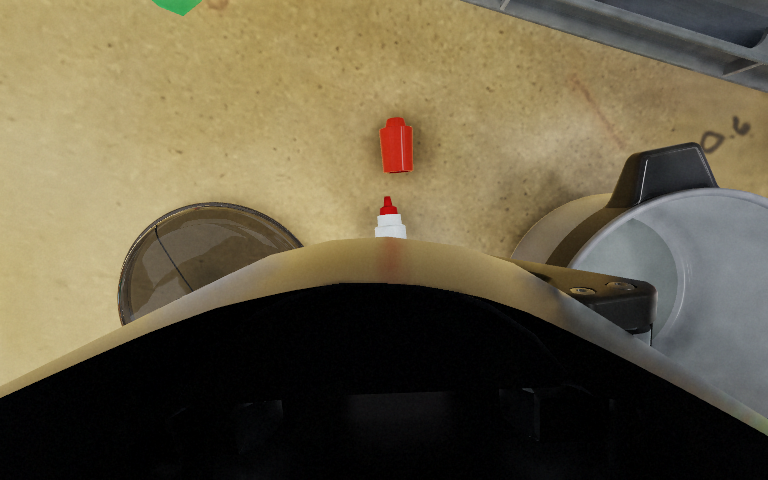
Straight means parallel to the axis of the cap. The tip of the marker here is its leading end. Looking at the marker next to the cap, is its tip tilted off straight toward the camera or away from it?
Its tip is tilted off away from the camera.

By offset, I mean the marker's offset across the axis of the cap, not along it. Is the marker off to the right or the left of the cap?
It's off to the left.
